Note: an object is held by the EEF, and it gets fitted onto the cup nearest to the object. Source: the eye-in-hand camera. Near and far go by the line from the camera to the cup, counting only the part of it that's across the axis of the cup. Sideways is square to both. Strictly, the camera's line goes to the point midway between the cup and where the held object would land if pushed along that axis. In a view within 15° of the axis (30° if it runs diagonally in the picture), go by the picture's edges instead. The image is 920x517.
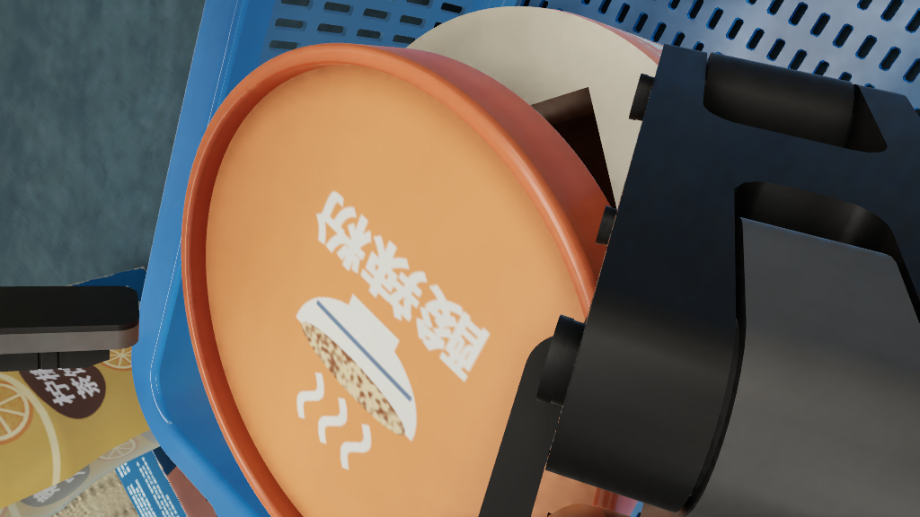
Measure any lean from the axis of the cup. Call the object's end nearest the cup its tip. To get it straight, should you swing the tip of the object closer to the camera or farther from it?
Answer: farther
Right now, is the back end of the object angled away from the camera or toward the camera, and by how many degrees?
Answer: Away from the camera, 5 degrees
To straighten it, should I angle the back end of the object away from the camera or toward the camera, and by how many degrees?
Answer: Toward the camera, 5 degrees
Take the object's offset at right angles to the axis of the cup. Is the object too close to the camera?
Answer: No.
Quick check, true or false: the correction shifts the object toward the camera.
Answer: True
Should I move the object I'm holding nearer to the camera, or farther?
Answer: I should move it nearer.
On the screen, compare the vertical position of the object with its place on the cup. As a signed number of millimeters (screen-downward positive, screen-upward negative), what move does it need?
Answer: -9 mm
